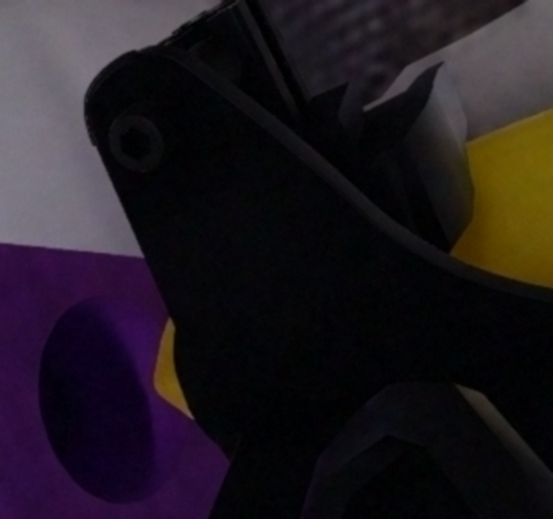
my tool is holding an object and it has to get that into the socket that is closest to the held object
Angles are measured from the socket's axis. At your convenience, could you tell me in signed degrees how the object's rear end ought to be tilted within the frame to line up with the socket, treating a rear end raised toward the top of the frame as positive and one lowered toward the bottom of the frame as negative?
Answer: -9°

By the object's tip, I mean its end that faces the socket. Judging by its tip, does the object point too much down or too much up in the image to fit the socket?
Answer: down

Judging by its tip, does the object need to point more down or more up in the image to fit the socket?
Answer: up

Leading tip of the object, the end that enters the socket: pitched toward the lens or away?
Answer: Toward the lens

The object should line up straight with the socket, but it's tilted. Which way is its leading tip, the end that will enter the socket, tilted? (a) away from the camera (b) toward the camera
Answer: b

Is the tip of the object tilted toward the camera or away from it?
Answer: toward

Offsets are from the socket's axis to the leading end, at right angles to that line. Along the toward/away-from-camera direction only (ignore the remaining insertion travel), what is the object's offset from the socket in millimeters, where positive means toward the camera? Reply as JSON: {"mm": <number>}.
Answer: {"mm": -3.5}

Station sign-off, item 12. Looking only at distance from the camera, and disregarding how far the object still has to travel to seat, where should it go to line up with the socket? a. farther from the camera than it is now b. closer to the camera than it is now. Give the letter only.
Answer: b
